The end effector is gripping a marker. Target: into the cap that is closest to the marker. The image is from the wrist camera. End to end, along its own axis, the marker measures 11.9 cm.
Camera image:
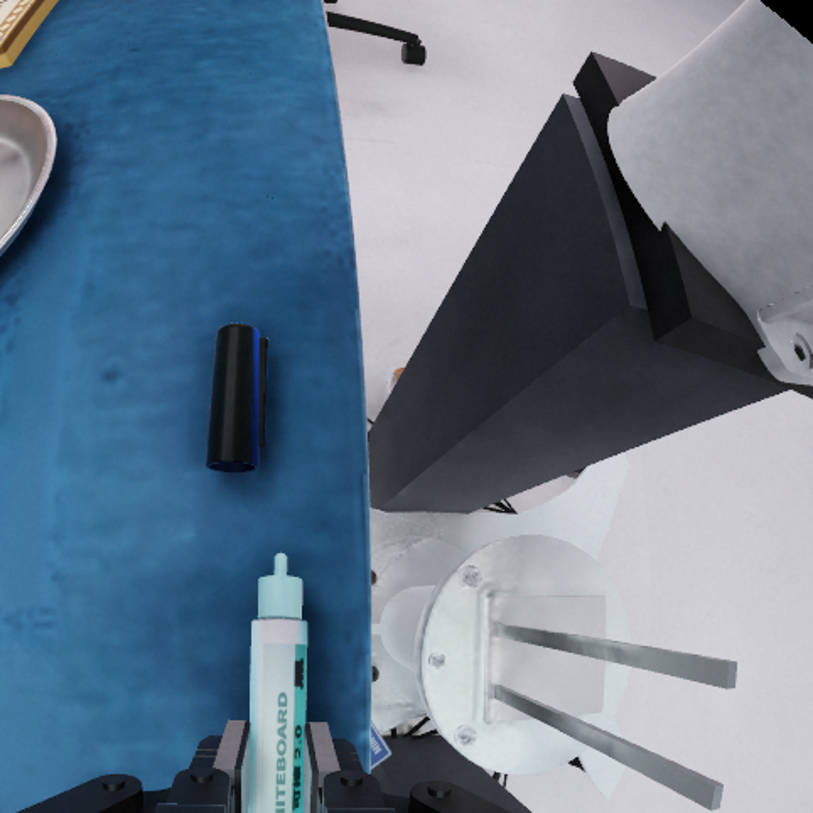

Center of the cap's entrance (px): (232, 467)
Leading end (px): (281, 552)
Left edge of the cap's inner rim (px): (209, 466)
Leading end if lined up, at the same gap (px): (230, 553)
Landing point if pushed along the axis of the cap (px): (282, 464)
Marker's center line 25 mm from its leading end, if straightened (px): (279, 639)

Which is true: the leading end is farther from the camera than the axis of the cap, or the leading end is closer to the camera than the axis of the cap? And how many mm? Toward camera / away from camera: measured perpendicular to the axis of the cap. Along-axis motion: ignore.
Can't tell exactly from this view: probably between 8.0 mm closer and 2.0 mm farther. A closer look or another angle would help.

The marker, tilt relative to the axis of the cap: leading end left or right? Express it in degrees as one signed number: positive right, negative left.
+0.3

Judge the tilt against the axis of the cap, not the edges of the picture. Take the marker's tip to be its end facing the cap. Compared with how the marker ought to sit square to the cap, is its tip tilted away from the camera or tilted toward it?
Away from the camera

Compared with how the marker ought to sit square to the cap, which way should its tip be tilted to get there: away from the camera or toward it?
Toward it
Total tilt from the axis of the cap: 8.8°
